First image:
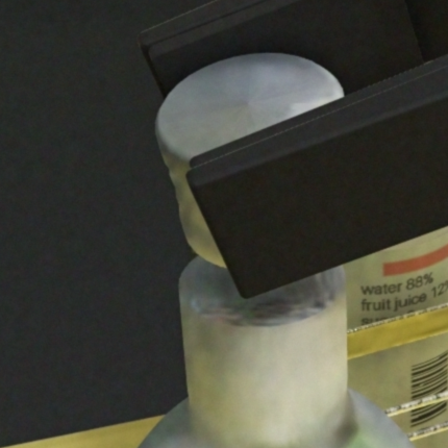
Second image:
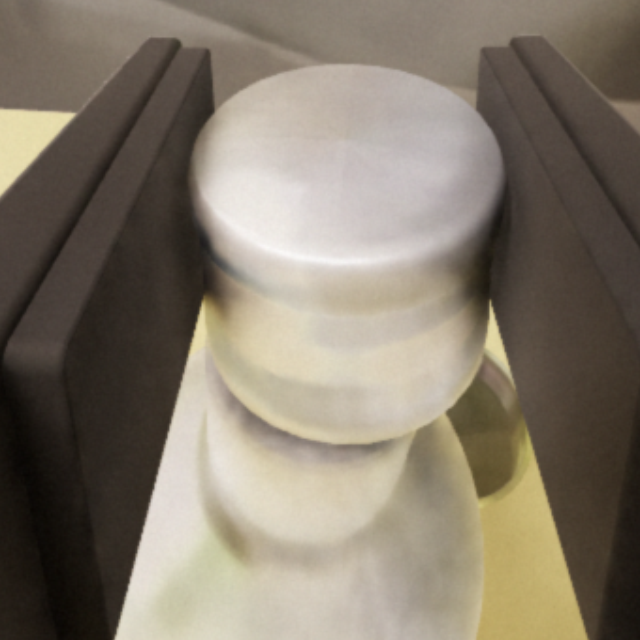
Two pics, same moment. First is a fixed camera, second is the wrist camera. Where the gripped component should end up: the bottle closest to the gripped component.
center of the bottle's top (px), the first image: [262, 280]
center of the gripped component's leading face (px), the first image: [274, 215]
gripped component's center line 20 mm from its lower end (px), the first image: [251, 116]
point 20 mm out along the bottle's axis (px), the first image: [257, 174]
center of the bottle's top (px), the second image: [321, 339]
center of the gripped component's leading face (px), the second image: [345, 312]
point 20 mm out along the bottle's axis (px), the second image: [337, 235]
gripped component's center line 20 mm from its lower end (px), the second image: [346, 160]
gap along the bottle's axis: 11.0 mm
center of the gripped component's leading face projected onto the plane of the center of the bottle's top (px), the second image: [335, 364]
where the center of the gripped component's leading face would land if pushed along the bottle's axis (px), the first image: [277, 272]
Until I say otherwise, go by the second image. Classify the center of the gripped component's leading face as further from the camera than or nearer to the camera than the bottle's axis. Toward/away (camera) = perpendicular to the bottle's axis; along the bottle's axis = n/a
nearer
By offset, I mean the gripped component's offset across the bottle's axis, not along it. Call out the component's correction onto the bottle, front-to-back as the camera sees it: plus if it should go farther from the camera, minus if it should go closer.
+2.5 mm
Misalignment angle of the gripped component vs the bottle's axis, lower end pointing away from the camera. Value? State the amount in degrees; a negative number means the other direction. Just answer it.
-9
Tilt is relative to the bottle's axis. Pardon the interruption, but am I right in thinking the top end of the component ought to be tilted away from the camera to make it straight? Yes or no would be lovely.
No
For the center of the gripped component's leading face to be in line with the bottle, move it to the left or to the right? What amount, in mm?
left, 2.2 mm
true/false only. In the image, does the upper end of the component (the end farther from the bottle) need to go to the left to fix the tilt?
false
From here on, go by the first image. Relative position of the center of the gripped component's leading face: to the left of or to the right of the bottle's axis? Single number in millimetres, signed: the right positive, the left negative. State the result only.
2.4
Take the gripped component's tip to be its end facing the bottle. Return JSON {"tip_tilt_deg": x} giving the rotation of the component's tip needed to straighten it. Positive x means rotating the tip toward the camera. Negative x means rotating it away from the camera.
{"tip_tilt_deg": 8}
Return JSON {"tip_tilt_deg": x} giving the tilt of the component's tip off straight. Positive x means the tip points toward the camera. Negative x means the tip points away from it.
{"tip_tilt_deg": -8}
